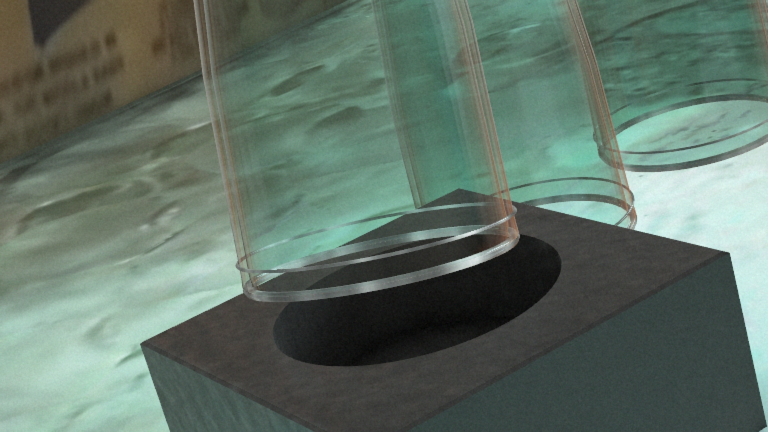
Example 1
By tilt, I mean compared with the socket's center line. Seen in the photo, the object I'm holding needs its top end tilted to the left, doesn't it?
Yes
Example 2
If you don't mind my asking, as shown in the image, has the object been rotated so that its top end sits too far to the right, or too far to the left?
Its top end sits 4° too far to the right.
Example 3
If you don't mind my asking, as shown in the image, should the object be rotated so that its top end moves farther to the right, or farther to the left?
Its top end should move 4° farther to the left.
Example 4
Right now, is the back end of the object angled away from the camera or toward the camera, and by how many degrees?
Away from the camera, 12 degrees
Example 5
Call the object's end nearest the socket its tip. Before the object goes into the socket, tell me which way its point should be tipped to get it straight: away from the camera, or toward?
Away
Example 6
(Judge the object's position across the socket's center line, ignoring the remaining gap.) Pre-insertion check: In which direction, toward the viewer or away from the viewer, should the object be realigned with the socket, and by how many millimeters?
Toward the viewer, 4.2 mm
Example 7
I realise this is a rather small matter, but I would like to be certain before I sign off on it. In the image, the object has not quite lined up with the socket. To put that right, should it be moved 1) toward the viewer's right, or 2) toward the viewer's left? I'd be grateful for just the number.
1
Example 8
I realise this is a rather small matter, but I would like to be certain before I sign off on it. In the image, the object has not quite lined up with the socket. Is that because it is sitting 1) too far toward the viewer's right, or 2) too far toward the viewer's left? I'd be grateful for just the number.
2
